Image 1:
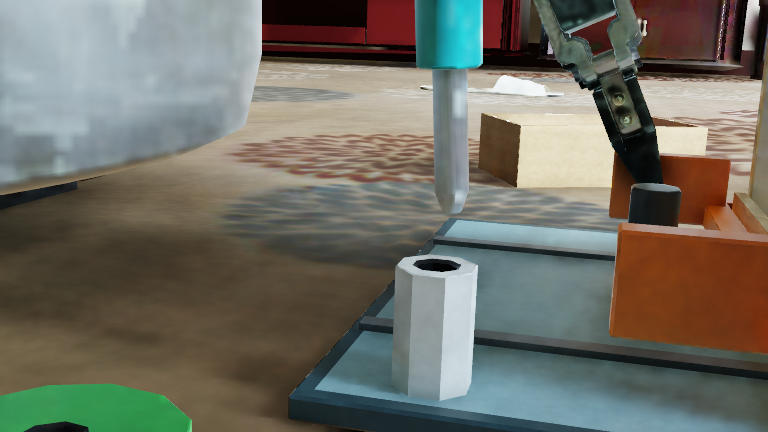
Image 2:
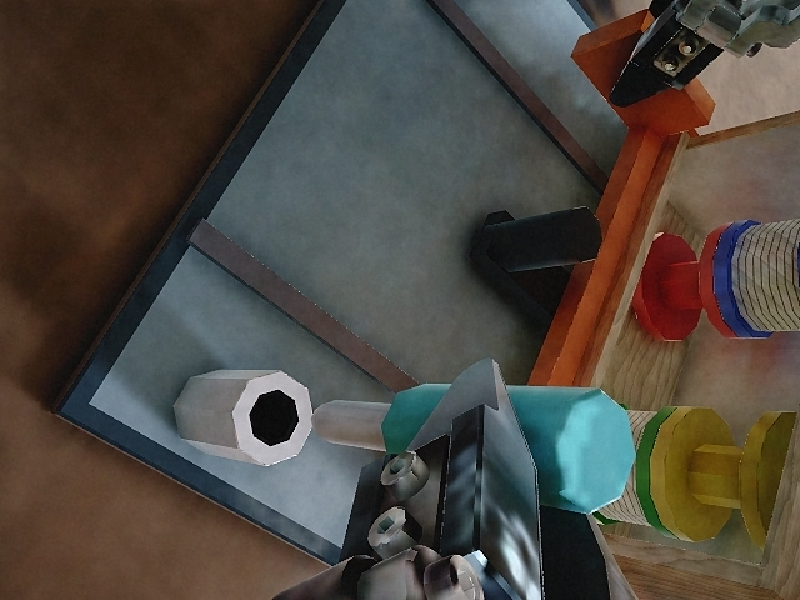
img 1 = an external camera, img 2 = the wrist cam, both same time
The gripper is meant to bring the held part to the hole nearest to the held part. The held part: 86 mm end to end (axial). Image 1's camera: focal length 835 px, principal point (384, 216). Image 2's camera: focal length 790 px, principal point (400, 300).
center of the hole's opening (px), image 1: (437, 265)
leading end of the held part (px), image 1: (452, 211)
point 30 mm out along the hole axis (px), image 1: (441, 160)
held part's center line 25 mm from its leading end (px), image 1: (450, 123)
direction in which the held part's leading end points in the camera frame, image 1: [0.03, 0.97, 0.23]
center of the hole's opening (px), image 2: (274, 417)
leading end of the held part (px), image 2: (320, 419)
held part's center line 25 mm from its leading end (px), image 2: (376, 426)
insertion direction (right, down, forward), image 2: [-0.61, 0.07, 0.79]
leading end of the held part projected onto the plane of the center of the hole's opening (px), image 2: (288, 416)
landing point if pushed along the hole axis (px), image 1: (449, 264)

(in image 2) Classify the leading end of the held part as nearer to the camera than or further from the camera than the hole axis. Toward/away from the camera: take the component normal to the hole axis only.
further

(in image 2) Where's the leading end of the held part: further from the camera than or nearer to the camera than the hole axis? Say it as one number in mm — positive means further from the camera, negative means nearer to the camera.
3.8

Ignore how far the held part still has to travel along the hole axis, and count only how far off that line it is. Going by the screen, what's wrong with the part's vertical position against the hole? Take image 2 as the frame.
It's high

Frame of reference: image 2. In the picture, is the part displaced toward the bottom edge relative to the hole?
No

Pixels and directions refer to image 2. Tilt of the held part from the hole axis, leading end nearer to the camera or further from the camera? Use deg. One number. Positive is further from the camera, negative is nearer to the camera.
4

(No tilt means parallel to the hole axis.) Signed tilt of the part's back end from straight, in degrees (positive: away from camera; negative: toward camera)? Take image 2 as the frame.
-4°

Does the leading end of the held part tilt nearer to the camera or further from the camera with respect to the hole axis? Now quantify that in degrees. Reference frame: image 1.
1° further

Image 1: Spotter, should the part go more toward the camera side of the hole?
Yes
